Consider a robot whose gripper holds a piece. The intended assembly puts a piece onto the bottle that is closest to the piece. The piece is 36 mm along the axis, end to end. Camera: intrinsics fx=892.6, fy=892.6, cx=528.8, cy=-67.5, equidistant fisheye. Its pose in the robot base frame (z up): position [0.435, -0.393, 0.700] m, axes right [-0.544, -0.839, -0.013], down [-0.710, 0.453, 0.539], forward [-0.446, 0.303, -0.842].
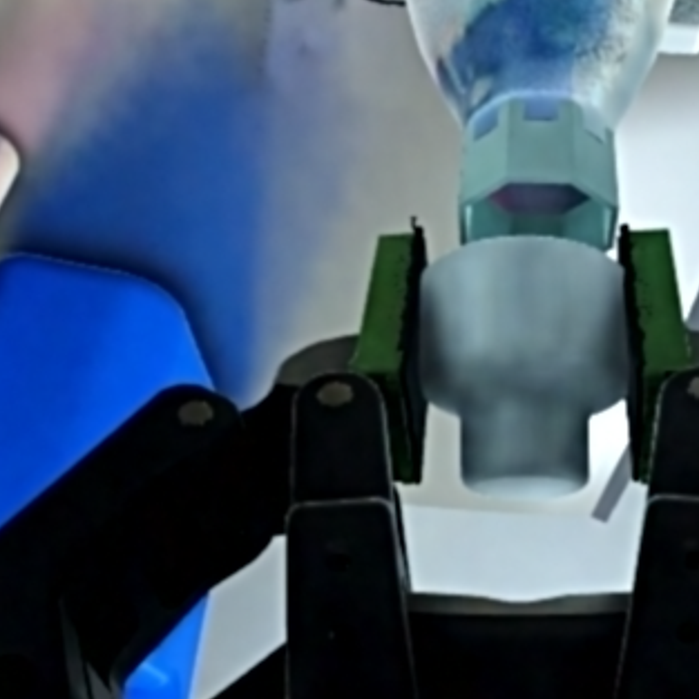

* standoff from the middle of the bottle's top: 10.1 mm
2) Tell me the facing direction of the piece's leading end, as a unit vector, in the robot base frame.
[0.13, -0.06, -0.99]
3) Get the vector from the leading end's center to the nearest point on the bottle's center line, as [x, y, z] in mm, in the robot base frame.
[0.6, -2.9, 0.0]
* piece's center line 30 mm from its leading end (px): [525, 452]
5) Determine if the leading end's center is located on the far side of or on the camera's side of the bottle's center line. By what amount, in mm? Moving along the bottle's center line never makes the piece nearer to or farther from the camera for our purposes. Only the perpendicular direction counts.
far side, 2.1 mm
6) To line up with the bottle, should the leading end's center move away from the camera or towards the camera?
towards
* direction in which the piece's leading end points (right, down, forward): [-0.01, -0.66, 0.75]
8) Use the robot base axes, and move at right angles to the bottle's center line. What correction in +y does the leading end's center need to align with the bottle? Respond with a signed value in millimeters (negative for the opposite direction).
-2.9
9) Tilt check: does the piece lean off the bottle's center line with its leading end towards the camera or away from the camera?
towards
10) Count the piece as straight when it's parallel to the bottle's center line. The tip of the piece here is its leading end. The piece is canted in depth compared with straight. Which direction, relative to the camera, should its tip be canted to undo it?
Away from the camera
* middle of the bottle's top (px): [537, 228]
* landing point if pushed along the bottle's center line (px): [525, 235]
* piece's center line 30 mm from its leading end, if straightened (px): [521, 443]
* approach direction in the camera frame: [0.01, -0.54, 0.84]
